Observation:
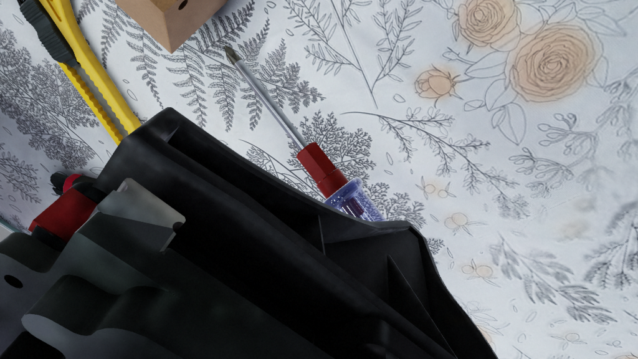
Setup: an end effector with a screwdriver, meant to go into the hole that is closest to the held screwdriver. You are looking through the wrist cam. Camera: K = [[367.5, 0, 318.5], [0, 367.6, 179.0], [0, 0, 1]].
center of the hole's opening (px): [183, 4]
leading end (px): [224, 46]
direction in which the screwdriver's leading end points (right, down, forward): [-0.62, -0.79, 0.06]
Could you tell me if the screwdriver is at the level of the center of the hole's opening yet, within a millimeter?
no
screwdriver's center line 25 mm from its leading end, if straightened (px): [267, 87]
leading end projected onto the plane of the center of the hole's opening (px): [182, 5]
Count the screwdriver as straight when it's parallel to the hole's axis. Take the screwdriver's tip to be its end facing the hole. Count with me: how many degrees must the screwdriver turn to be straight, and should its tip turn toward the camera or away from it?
17 degrees, toward the camera.
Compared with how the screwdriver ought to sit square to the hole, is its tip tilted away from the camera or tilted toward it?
Away from the camera
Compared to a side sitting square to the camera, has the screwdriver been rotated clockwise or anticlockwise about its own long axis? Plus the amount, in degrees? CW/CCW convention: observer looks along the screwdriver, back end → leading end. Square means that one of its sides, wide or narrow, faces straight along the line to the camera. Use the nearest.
Can't tell exactly from this view: probably between 51 deg clockwise and 5 deg clockwise. A closer look or another angle would help.
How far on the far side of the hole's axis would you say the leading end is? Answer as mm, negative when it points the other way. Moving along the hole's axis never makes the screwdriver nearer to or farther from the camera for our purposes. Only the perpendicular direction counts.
0.5
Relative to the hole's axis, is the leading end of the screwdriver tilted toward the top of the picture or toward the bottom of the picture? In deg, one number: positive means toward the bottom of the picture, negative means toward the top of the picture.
-8
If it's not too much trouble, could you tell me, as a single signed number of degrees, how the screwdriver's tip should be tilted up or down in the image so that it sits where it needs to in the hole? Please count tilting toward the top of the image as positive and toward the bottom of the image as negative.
-8°
